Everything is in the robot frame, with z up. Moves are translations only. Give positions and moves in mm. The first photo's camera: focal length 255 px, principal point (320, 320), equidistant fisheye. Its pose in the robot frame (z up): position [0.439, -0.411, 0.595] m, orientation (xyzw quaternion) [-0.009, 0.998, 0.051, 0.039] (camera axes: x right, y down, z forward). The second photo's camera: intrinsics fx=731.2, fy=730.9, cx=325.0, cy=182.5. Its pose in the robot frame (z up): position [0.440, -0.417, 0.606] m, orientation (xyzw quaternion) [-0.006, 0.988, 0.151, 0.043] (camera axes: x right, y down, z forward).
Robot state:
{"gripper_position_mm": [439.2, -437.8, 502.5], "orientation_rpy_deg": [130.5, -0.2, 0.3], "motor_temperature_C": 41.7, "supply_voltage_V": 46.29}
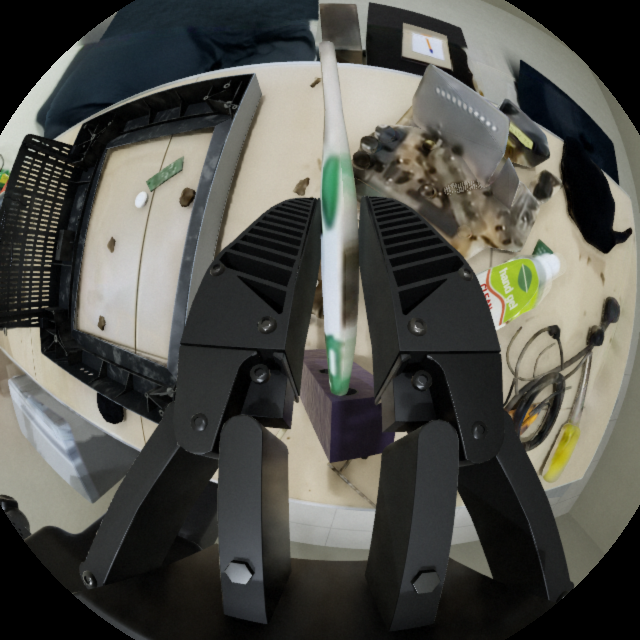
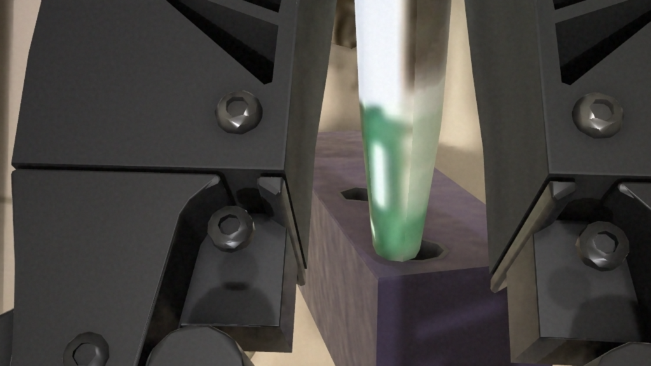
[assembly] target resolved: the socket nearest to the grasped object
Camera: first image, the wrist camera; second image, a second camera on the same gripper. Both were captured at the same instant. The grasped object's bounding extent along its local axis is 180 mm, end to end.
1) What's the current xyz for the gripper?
[439.2, -437.8, 502.5]
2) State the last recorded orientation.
[130.5, -0.2, 0.3]
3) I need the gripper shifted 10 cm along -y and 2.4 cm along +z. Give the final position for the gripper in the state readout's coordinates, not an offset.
[439.2, -537.8, 526.5]
